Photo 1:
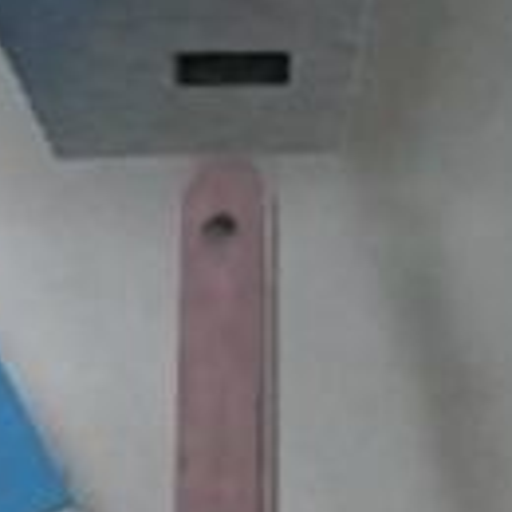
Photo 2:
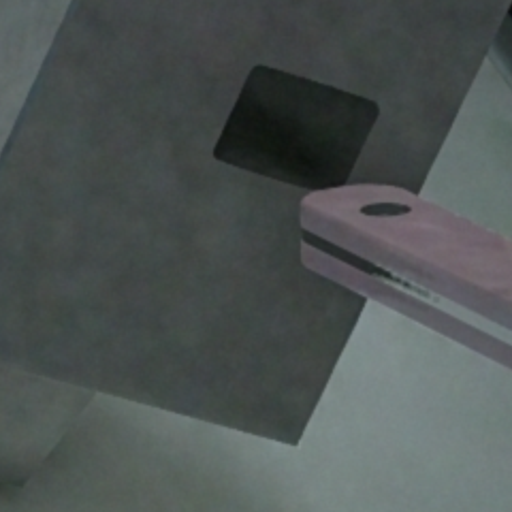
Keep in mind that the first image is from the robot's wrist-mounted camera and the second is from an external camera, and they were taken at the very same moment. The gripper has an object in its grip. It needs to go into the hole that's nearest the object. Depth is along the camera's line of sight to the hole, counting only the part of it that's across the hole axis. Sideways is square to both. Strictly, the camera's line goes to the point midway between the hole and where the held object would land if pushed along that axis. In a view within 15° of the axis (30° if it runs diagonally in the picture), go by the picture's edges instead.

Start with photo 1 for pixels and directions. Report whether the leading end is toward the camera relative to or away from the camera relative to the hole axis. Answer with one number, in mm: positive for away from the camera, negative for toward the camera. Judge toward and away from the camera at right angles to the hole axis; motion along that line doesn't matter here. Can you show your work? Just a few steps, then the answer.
Photo 1: leading end at (230,173), hole at (231,69)
Photo 2: leading end at (335,218), hole at (296,131)
Let g be the gap along the axis, d the offset away from photo 1's camera, and s the offset to the right in photo 1
s ≈ -0.1 mm
In photo 1 it looks 15.8 mm out along the axis: 0.9 g + 0.44 d = 15.8
In photo 2 it looks -3.3 mm across the axis (right is positive): -0.91 d + 0.41 s = -3.3
Solving: g = 15.8 mm, d = 3.6 mm
So: 3.6
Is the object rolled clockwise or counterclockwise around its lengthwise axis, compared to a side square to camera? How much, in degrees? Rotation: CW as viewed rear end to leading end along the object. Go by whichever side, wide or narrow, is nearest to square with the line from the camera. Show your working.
Across its leading end, its midline runs from (202,180) to (258,167)
Square to the camera, that would run from (199,173) to (261,174)
So it's rolled about 25° counterclockwise
So: counterclockwise, 25 degrees
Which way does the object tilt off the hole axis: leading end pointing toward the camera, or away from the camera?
away
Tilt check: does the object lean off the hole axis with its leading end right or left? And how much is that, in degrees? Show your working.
Leading end at (230,173)
30 mm back along its center line: (229,354)
If it were straight, that would be at (229,368)
The difference has a component of 0.8 px left
At about 7.23 px/mm, that's 0.8 / 7.23 = 0.1 mm
Its rear end leans asin(0.1 / 30) = 0° that way
So: 0 degrees
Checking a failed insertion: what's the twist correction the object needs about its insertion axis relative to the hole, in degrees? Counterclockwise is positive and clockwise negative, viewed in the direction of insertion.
-23°
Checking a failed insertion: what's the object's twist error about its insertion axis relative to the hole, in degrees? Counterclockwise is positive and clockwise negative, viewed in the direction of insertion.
23°
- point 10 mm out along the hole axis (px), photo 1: (231,128)
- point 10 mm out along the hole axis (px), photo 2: (330,167)
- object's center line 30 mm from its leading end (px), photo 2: (467,283)
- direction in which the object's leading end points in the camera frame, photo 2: [-0.48, -0.20, 0.85]
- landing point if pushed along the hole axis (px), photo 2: (282,158)
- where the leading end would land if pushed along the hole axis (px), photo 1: (230,79)
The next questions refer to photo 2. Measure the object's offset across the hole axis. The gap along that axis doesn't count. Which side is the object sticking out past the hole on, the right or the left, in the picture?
left
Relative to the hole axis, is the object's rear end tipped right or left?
right
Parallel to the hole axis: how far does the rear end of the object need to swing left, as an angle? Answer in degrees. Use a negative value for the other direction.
11
